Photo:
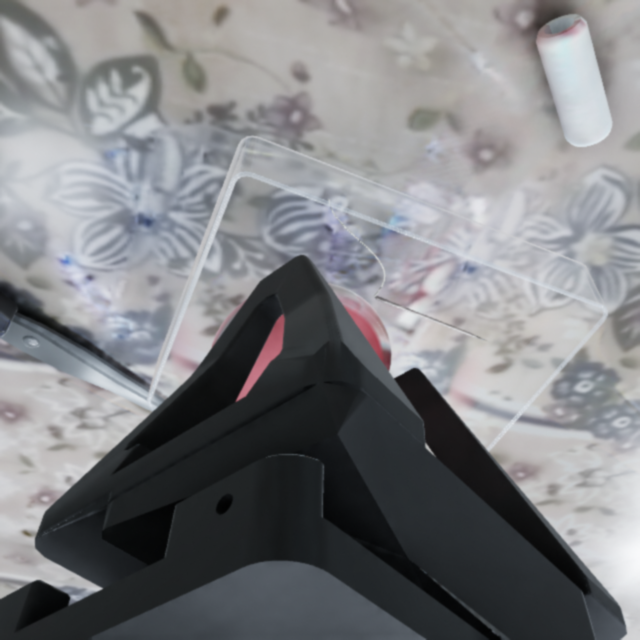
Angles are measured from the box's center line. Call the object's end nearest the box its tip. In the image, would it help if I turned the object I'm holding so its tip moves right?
Yes
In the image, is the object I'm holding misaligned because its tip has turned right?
No
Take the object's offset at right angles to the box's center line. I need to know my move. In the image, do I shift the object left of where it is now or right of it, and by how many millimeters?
Right of it, 17.4 mm
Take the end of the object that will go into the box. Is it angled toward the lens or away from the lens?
Away from the lens
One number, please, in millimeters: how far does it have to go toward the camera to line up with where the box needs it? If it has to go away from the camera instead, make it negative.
-7.4 mm
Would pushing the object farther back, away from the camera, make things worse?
No
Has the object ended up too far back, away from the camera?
No
